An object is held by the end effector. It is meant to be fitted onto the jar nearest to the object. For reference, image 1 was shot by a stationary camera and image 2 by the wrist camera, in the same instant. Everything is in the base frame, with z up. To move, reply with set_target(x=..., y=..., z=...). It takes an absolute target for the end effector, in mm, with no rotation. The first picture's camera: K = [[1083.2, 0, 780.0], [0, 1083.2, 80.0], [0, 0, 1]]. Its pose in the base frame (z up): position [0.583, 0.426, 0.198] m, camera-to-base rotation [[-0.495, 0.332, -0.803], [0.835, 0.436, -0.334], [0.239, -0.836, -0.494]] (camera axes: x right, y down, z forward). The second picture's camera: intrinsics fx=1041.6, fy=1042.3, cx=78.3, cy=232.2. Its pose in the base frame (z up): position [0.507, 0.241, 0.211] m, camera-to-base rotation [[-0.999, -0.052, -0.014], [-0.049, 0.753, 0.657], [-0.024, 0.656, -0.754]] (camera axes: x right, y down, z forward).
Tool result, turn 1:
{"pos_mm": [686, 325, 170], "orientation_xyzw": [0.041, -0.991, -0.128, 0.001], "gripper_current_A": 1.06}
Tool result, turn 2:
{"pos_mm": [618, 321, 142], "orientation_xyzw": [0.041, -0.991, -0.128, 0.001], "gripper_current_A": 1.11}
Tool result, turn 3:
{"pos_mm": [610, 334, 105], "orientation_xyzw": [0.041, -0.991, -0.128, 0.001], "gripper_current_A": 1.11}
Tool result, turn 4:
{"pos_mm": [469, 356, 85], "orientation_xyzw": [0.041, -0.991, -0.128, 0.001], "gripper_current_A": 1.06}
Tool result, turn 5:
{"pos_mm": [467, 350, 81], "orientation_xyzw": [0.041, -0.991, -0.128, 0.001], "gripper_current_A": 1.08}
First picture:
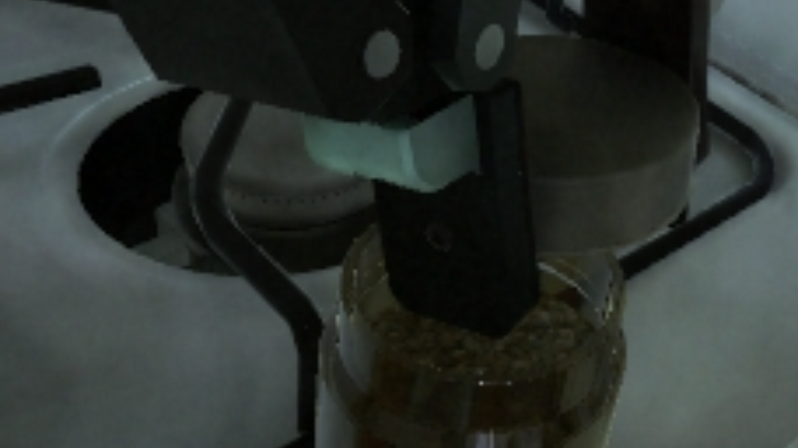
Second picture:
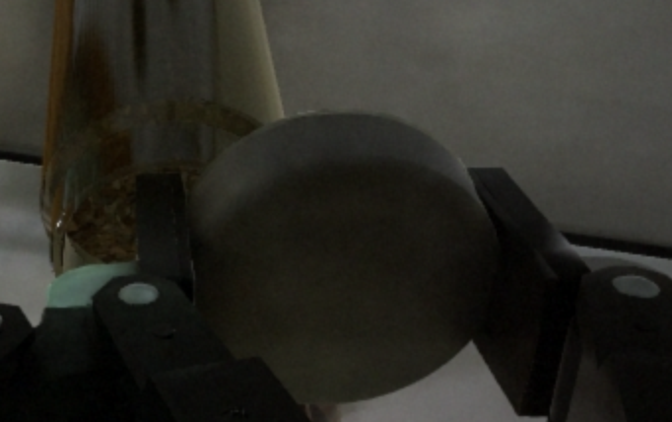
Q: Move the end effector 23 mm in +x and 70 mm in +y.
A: set_target(x=490, y=420, z=81)
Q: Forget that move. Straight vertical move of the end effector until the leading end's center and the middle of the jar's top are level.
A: set_target(x=467, y=350, z=78)
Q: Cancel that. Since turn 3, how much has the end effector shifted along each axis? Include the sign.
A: [-143, 16, -24]
